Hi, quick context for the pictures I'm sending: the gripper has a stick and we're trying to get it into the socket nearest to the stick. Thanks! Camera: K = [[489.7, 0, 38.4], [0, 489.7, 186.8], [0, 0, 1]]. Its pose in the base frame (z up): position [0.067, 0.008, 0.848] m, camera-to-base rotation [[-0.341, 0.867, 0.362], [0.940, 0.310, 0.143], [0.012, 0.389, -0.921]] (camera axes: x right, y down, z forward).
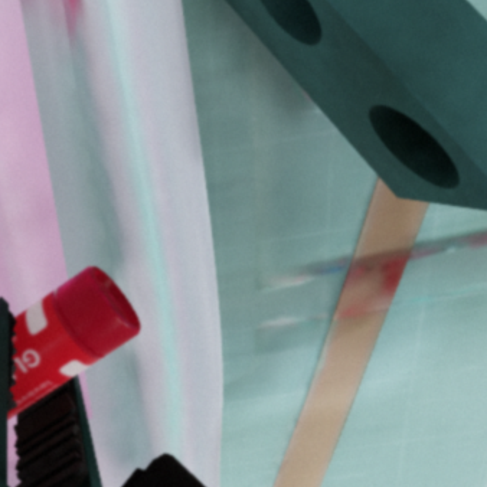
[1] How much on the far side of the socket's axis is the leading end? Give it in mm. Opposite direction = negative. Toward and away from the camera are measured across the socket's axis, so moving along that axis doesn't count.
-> 1.3
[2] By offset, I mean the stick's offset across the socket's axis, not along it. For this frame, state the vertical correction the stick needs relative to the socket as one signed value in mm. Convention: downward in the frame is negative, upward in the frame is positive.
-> -11.8 mm
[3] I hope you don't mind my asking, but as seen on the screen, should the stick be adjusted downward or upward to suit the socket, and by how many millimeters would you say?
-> Downward, 11.8 mm
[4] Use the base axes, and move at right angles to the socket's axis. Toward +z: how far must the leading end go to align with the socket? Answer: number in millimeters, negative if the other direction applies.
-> 8.0
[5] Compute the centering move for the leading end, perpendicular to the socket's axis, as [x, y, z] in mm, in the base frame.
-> [4.3, 7.7, 8.0]
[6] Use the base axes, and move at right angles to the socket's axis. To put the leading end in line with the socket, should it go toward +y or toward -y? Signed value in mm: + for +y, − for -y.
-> 7.7
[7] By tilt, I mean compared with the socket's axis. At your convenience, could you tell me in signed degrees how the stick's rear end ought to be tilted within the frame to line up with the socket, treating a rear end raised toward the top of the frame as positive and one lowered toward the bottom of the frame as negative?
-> +2°
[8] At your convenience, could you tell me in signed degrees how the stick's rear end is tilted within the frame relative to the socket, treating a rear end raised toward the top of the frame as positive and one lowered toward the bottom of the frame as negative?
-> -2°
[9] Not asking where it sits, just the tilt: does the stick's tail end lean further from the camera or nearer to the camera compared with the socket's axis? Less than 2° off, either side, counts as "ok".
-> nearer
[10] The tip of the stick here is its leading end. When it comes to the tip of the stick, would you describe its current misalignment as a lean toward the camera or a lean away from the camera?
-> Away
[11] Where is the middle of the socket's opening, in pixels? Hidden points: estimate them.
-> (410, 146)
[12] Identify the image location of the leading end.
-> (116, 296)
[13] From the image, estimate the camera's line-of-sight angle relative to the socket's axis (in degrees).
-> 73°
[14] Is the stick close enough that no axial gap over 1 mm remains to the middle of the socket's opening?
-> no
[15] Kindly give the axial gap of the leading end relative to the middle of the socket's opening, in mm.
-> 93.5 mm
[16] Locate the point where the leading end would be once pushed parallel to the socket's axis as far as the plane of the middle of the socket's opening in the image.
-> (377, 115)
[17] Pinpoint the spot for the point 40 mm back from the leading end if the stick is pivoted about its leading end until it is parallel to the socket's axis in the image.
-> (25, 359)
